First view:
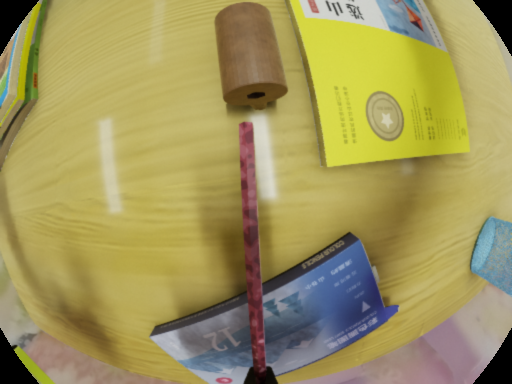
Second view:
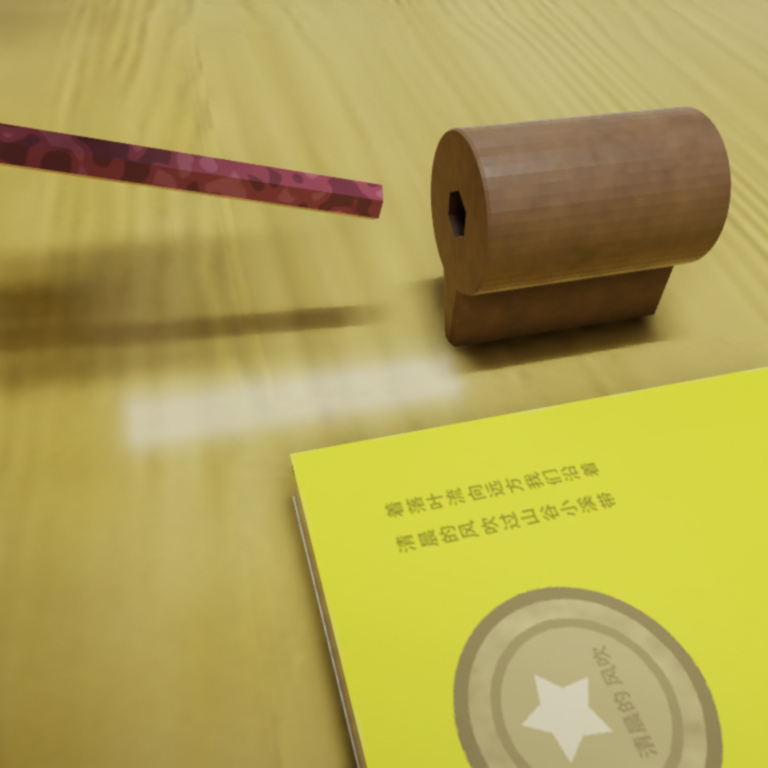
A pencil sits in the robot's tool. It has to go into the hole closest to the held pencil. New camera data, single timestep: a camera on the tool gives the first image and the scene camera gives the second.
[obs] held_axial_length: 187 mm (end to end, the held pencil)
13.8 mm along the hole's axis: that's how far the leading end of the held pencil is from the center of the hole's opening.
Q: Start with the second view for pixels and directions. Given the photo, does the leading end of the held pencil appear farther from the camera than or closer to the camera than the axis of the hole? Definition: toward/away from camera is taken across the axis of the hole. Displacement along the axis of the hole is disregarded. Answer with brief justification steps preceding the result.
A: The second view: leading end at (377, 202), hole at (456, 214)
The first view: leading end at (246, 124), hole at (255, 95)
Let g be the gap along the axis, d the offset away from the second view's camera, and s the offset downward in the second view
s ≈ -3.9 mm
In the second view it looks 14.7 mm out along the axis: 0.94 g + 0.34 d = 14.7
In the first view it looks -6.5 mm across the axis (right is positive): -0.86 d + 0.51 s = -6.5
Solving: g = 13.7 mm, d = 5.2 mm
Answer: Farther
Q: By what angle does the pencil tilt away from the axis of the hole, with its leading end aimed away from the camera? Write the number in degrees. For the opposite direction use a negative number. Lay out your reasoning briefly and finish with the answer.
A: If it were straight, the pencil would be seen about 76° from end-on
It's seen about 73° from end-on
Its rear end leans 76 - 73 = 3° closer to the camera, so its leading end points farther from the camera
Answer: 3
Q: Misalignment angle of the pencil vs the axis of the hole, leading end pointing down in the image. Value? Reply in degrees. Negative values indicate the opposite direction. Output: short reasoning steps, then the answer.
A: Leading end at (377, 202)
50 mm back along its center line: (98, 159)
If it were straight, that would be at (104, 233)
The difference has a component of 73.5 px up in the image
At about 6.0 px/mm, that's 73.5 / 6.0 = 12.2 mm
Its rear end leans asin(12.2 / 50) = 14° that way, so its leading end points down in the image
Answer: 14
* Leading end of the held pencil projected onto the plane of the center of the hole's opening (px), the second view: (445, 194)
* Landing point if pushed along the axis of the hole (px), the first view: (242, 97)
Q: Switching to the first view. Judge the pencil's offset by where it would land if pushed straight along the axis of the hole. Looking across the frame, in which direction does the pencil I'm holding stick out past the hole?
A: To the left.
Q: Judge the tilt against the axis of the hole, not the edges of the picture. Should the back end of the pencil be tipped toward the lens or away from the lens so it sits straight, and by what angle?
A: Away from the lens, 14°
